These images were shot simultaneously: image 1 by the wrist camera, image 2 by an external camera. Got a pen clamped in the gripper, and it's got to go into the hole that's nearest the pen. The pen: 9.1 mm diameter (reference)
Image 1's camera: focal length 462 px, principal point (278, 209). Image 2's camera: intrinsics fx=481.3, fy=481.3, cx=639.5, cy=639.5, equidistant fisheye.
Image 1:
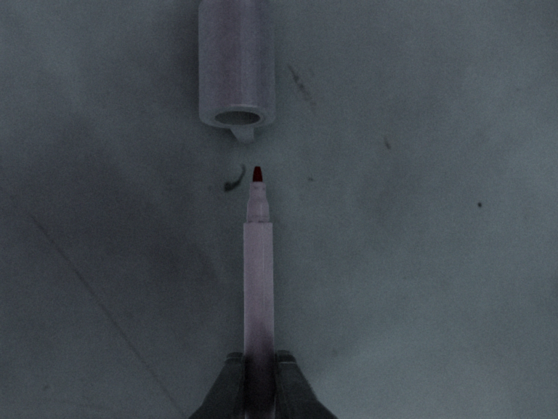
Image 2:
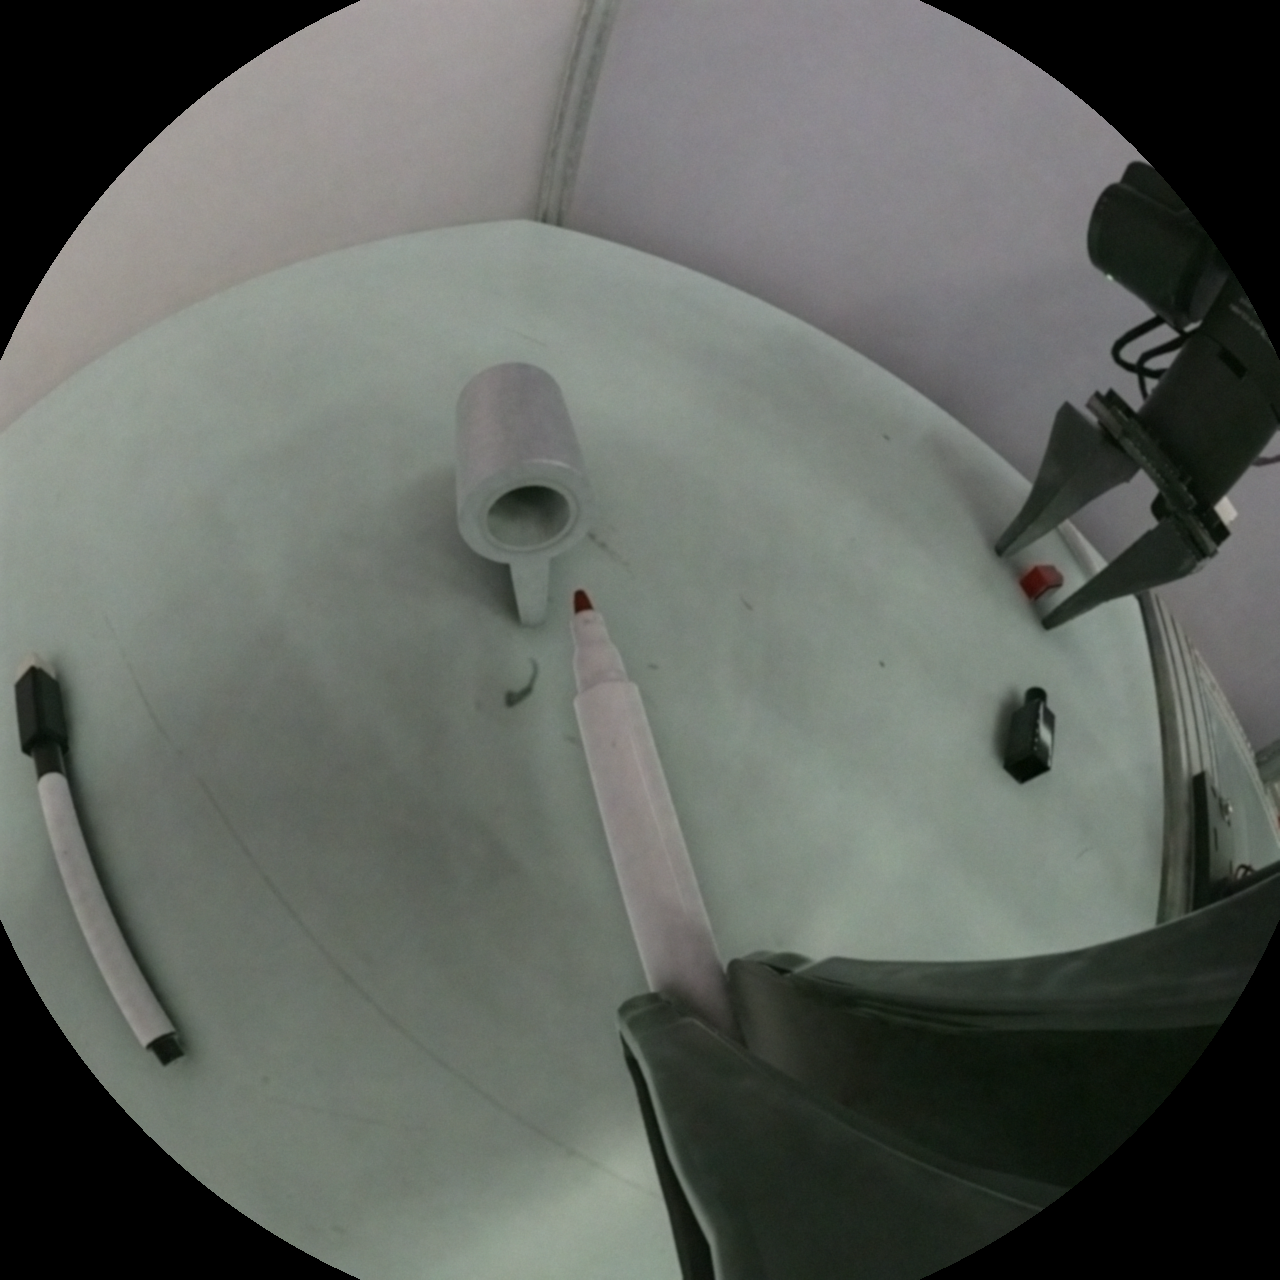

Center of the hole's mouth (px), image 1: (237, 118)
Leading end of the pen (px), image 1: (257, 166)
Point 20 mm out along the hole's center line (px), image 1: (238, 180)
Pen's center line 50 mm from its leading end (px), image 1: (259, 325)
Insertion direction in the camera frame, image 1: [-0.02, -0.99, 0.10]
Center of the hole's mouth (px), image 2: (528, 517)
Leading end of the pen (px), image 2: (579, 591)
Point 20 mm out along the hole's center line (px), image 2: (547, 612)
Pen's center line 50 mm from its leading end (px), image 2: (669, 921)
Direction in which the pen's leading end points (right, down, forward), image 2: [-0.27, -0.84, 0.47]
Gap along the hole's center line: 15.1 mm
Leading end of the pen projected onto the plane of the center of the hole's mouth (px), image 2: (561, 524)
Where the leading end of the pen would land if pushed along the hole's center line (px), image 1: (256, 120)

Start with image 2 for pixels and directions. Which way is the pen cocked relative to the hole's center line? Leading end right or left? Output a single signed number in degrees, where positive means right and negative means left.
1

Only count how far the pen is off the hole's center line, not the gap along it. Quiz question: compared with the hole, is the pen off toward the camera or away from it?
Away from it

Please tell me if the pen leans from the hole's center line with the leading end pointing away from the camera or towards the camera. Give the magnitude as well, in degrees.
0 degrees

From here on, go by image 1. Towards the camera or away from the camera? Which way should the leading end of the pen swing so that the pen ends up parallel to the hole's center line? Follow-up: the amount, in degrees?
0 degrees
